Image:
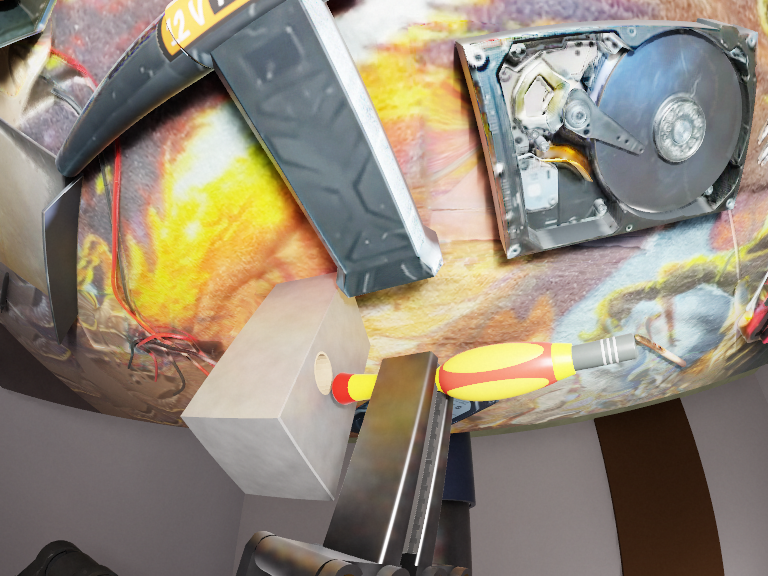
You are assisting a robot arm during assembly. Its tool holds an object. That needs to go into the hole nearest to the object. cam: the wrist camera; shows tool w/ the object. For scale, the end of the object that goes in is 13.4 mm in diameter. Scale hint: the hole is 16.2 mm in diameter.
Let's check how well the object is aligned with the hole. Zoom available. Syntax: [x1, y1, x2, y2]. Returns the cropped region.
[260, 320, 390, 450]
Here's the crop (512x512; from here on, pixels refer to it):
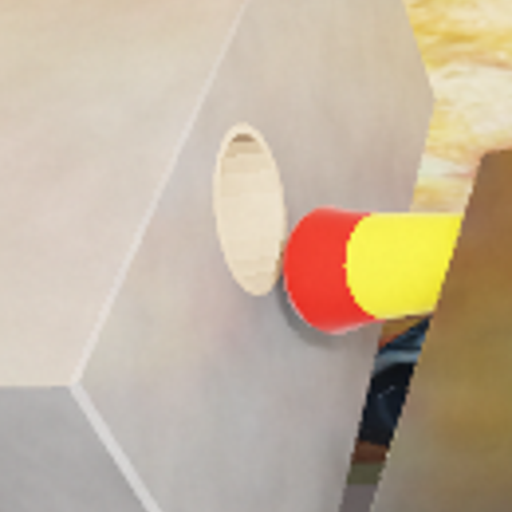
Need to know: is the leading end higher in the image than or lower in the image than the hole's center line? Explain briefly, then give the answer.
Leading end at (320, 270), hole at (251, 209)
Gap along the axis ≈ 6.4 mm
Pushed straight in, it lands at (264, 274)
Its miss has a component of 66.4 px down in the image
Scale that way ≈ 9.31 px/mm
Offset = 66.4 / 9.31 = 7.1 mm
Answer: Lower
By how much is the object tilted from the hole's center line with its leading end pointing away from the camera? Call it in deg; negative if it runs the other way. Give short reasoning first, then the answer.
If it were straight, the object would be seen about 69° from end-on
It's seen about 45° from end-on
Its back end leans 69 - 45 = 24° towards the camera, so its leading end points away from the camera
Answer: 24
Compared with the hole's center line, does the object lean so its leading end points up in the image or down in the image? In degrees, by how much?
0 deg
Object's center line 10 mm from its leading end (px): (390, 265)
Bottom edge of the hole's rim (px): (259, 285)
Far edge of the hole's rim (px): (281, 208)
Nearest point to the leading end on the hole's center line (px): (307, 203)
